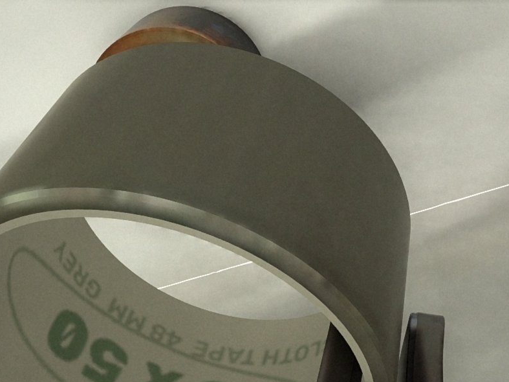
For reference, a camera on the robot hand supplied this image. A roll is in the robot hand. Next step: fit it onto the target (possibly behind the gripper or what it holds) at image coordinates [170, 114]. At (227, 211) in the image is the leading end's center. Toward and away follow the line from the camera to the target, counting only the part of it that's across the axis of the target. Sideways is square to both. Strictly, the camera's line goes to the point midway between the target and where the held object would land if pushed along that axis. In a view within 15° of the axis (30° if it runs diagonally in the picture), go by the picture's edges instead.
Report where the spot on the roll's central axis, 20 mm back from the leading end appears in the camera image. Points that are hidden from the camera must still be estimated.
(204, 270)
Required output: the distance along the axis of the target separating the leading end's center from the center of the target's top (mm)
36.7
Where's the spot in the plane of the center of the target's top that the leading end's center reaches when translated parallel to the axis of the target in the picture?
(252, 147)
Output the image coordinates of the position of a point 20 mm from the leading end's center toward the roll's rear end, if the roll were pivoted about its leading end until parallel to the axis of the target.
(209, 257)
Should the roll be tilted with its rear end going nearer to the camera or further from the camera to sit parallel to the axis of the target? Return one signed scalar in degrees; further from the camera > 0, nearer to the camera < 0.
-11
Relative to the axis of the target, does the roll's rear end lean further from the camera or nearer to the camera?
Further
